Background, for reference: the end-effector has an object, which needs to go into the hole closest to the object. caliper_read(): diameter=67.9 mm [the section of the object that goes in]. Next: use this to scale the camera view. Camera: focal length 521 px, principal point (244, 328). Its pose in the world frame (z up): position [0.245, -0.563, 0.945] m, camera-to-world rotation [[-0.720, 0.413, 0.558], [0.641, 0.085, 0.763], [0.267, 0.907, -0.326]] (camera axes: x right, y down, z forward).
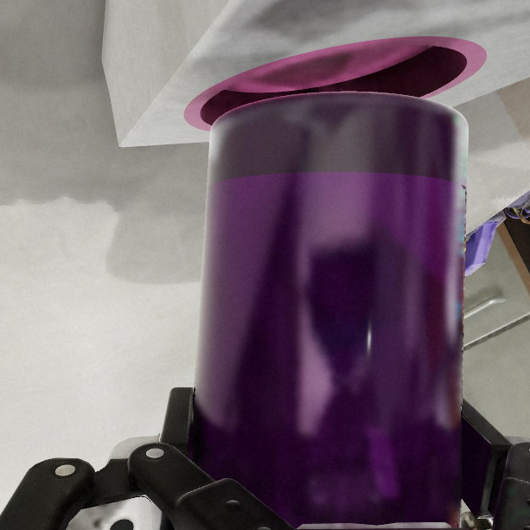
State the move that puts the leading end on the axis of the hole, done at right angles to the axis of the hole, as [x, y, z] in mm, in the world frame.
[2.3, 3.1, -2.1]

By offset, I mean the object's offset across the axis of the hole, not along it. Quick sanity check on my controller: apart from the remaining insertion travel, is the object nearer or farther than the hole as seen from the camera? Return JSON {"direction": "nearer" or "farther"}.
{"direction": "nearer"}

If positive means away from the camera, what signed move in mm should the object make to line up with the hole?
+4.2 mm

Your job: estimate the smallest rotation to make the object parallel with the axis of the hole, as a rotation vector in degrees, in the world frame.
[-6, -6, 5]

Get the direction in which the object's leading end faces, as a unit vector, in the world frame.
[-0.50, -0.16, -0.85]

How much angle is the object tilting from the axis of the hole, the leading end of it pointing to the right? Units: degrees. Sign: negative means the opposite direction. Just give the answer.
9

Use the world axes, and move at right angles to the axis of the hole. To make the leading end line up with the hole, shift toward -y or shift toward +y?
+y

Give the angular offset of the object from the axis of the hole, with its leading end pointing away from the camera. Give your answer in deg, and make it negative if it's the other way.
4
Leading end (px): (334, 128)
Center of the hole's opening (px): (327, 97)
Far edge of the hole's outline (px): (330, 122)
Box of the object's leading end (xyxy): [212, 87, 468, 154]
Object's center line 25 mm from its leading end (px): (330, 222)
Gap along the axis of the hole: 9.2 mm
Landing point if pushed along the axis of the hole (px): (330, 92)
